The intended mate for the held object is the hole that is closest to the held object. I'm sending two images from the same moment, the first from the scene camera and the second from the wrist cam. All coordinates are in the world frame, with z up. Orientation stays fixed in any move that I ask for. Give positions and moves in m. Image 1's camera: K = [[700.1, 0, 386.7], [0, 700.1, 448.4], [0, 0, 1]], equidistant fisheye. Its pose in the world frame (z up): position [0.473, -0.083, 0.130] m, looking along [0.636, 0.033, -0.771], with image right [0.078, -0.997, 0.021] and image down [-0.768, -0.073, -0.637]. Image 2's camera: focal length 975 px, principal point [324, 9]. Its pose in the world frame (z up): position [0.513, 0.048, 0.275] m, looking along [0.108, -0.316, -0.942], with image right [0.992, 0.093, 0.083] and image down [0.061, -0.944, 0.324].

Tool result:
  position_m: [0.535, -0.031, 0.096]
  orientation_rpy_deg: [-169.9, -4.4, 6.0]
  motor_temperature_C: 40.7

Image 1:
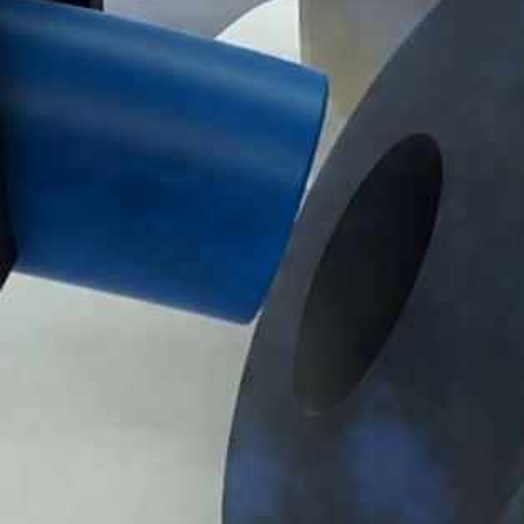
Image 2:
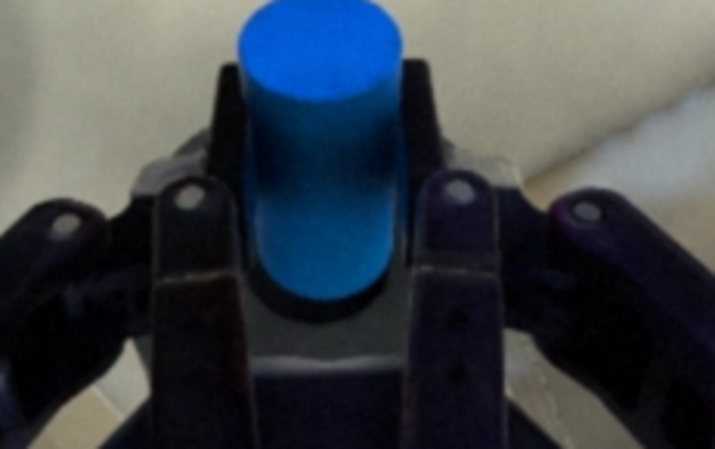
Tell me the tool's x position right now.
0.535
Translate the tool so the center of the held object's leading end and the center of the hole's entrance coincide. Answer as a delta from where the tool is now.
[0.000, -0.008, -0.009]
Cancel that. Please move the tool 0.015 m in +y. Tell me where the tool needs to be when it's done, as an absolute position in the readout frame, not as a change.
[0.535, -0.016, 0.096]
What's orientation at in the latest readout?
[-169.9, -4.4, 6.0]
